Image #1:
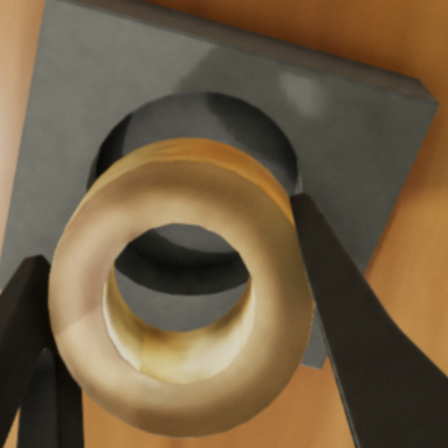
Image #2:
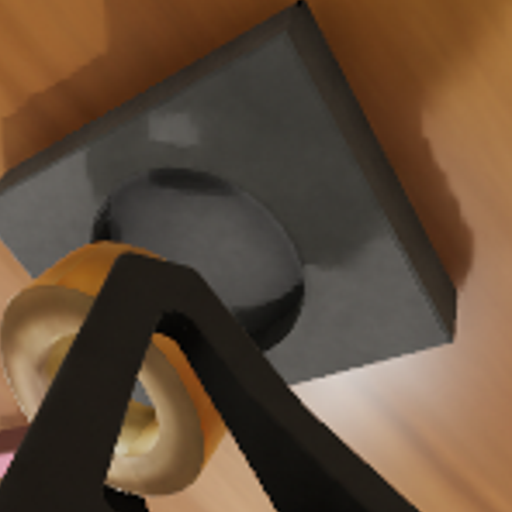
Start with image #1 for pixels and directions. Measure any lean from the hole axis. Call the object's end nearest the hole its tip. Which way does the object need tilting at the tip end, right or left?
Left
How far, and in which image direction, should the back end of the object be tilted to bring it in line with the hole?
4° to the right
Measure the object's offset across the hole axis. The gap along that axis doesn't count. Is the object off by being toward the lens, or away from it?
Toward the lens, 3 mm.
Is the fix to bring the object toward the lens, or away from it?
Away from the lens, 3 mm.
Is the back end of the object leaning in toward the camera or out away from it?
toward
